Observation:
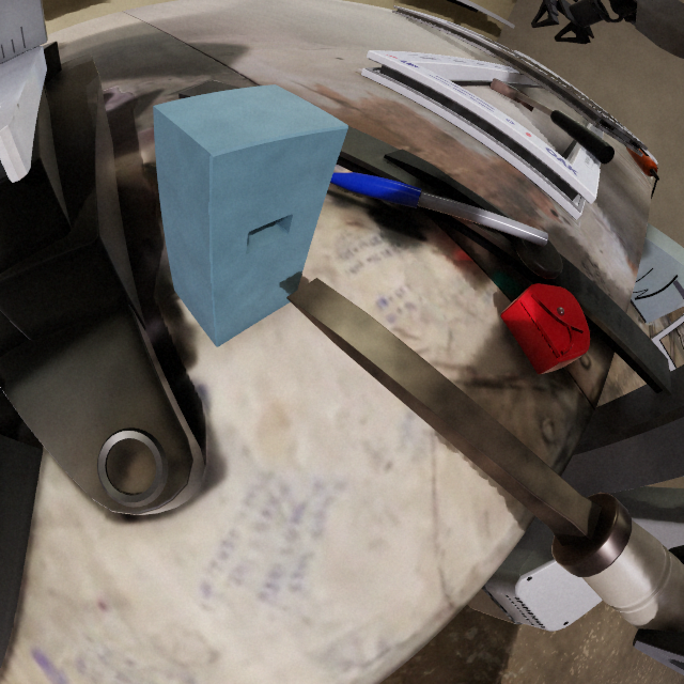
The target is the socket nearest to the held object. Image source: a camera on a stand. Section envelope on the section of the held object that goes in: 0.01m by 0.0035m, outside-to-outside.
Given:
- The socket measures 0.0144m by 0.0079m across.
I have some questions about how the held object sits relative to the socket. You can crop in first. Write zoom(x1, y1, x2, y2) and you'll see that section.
zoom(170, 160, 430, 420)
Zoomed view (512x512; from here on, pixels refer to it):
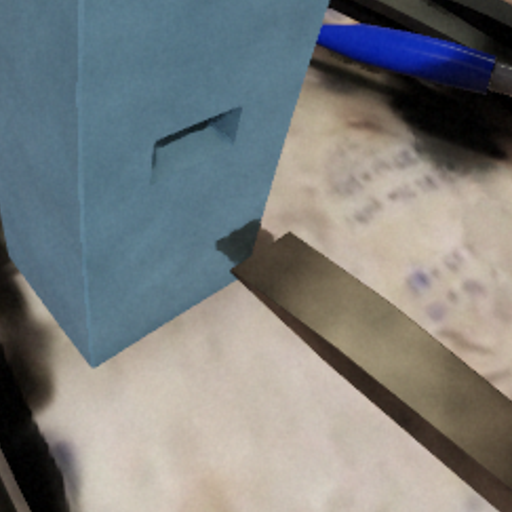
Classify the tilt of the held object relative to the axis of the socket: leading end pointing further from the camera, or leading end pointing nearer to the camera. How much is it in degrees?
further, 4°
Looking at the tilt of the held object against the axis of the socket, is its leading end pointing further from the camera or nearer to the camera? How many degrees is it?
further, 4°
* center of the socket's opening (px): [196, 144]
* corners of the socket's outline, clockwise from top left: [153, 141], [243, 104], [233, 147], [149, 185]
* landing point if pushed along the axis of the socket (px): [173, 161]
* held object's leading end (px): [260, 251]
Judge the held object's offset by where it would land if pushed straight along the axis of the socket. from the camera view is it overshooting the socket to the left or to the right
to the left
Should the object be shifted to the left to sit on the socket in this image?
No
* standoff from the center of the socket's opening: 18 mm
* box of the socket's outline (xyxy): [149, 104, 243, 185]
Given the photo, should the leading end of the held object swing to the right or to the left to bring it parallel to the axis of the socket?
right
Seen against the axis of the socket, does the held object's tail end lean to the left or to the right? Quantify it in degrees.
right, 6°
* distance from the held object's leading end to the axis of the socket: 4 mm
